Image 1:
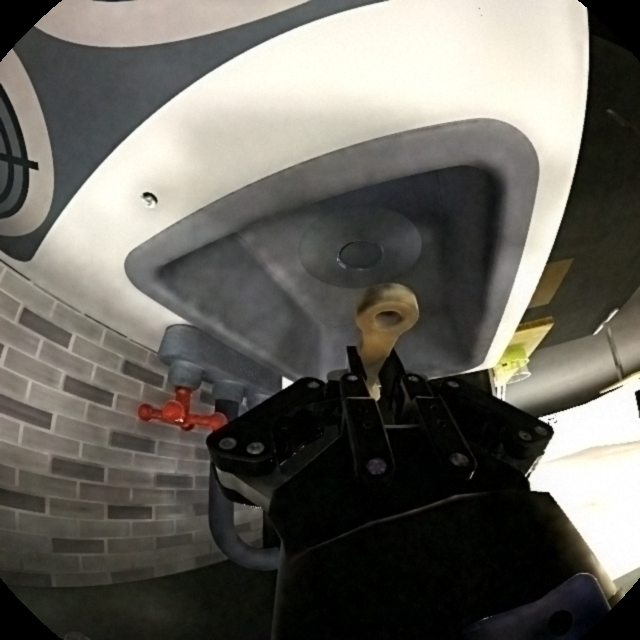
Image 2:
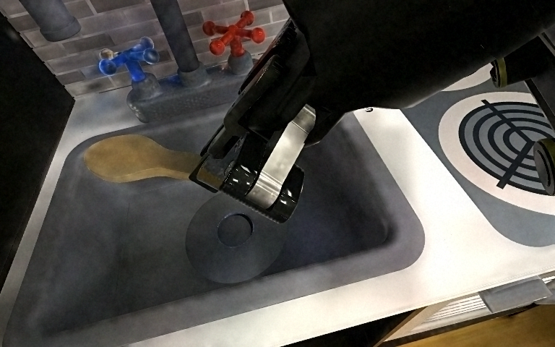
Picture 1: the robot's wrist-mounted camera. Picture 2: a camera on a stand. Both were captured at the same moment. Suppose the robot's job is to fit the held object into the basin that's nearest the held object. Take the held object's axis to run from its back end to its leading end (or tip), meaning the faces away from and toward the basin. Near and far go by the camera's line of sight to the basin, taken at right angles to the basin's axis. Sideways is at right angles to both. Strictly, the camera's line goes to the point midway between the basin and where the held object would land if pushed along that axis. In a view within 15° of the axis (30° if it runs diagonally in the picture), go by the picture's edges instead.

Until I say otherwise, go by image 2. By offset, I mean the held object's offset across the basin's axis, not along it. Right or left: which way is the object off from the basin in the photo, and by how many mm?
Left, 8.8 mm
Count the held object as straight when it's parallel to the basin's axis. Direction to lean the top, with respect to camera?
Away from the camera.
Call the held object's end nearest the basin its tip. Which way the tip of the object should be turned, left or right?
It should be turned to the right.
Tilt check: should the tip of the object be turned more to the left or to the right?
right
